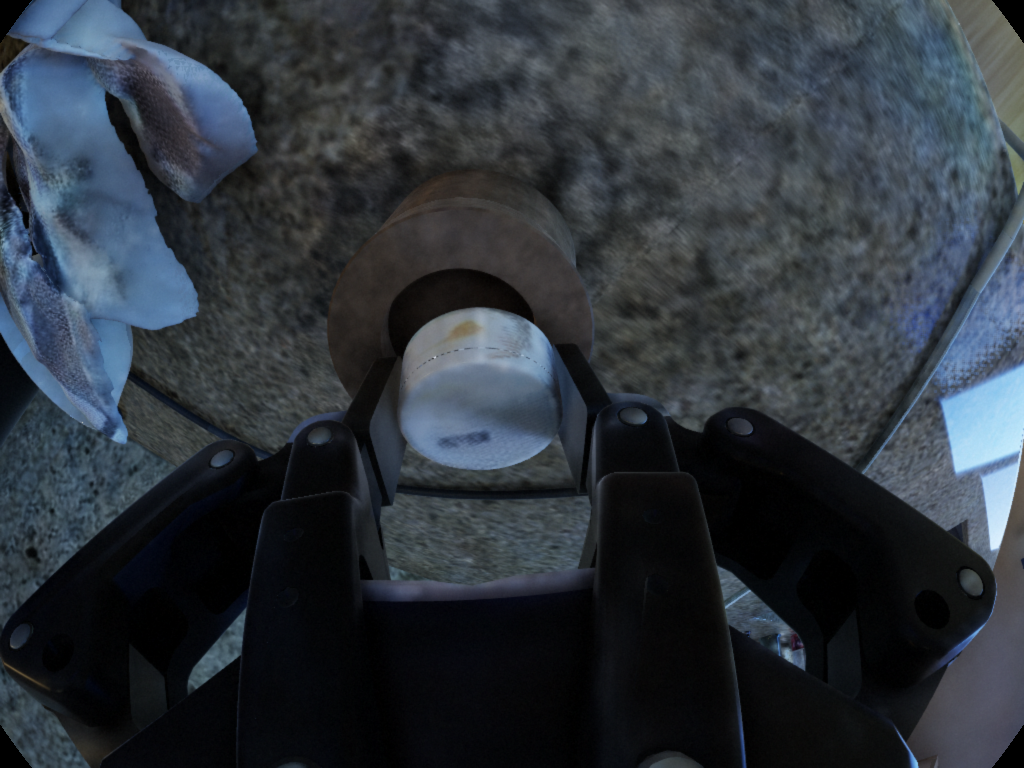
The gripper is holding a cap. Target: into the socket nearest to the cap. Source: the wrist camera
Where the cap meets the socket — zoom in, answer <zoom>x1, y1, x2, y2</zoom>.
<zoom>300, 230, 660, 590</zoom>
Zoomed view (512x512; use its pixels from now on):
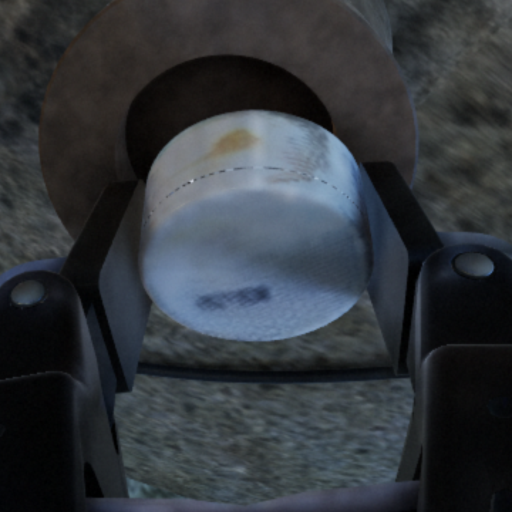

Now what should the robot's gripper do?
Swing the cap's rear end 12.9 deg closer to the camera, pivoting on its leading end. Move the cap 5.4 mm left and 4.7 mm closer to the camera. Then push it straight in.
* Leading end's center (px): [254, 199]
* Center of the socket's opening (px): [226, 165]
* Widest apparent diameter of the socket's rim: 225 px
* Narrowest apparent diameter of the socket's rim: 203 px
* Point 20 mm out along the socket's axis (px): [222, 219]
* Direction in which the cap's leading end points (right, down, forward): [-0.07, -0.70, 0.71]
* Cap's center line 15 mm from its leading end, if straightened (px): [255, 243]
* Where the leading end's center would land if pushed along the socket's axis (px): [254, 187]
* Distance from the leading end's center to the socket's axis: 7.2 mm
